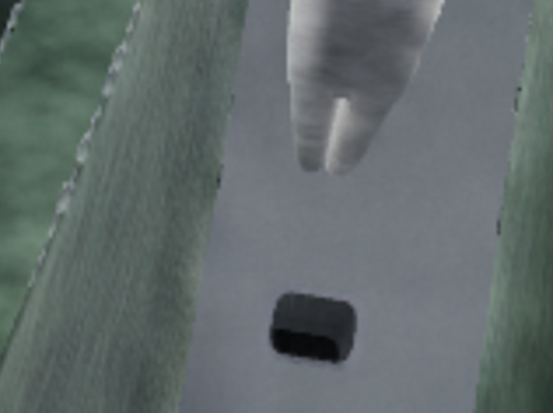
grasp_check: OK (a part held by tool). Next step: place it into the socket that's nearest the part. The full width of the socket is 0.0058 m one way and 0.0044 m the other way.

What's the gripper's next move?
Shift the part 1.9 mm to the right and 4.3 mm toward the bottom of the picture. Then guide it straight in.
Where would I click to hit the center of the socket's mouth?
(313, 327)
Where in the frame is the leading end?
(324, 159)
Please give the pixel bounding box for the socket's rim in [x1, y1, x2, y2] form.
[270, 292, 356, 362]
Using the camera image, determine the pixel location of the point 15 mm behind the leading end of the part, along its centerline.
(344, 85)
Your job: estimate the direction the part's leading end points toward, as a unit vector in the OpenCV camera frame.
[-0.12, 0.28, 0.95]
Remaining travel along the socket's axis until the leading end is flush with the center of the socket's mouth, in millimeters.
Hard to tell from nearly end-on: about 13 to 32 mm. A side view would settle it.
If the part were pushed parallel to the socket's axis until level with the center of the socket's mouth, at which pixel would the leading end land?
(287, 266)
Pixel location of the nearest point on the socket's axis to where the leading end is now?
(356, 230)
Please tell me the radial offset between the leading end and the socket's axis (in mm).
4.7
